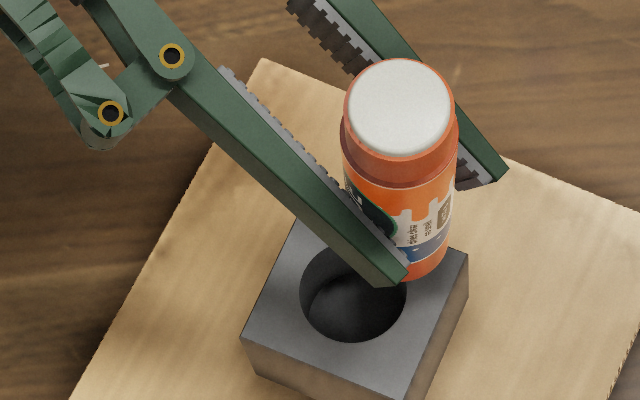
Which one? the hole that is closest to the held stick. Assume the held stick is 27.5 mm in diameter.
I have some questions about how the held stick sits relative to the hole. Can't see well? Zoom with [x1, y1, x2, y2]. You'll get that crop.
[190, 20, 570, 400]
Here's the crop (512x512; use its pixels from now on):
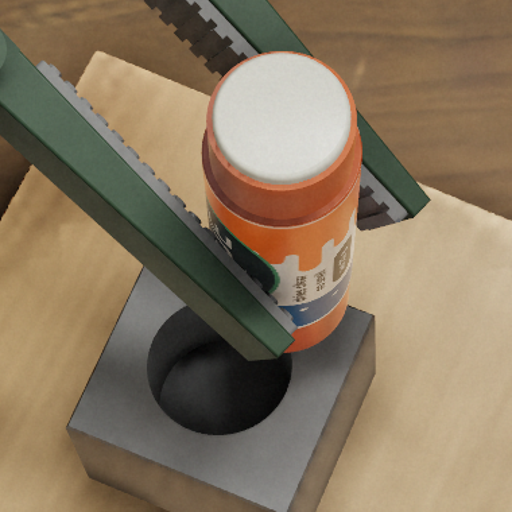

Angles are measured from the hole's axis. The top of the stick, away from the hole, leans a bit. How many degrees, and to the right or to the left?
2° to the right
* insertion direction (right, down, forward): [0.09, 0.38, 0.92]

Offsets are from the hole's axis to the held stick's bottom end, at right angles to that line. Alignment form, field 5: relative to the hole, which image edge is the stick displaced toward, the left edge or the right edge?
Right edge

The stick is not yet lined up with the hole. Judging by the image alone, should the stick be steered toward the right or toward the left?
Toward the left
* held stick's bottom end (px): [282, 289]
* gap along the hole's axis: 14.2 mm
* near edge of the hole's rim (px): [230, 434]
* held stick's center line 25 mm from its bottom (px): [282, 250]

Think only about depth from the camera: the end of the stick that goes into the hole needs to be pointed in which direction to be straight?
Toward the camera

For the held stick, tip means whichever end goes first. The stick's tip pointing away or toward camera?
away
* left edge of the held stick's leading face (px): [217, 299]
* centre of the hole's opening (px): [219, 365]
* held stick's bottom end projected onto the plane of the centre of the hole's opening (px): [285, 313]
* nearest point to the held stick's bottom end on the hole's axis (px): [214, 342]
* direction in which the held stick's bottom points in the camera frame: [0.05, 0.32, 0.94]

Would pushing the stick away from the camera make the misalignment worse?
Yes
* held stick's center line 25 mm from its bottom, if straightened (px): [277, 244]
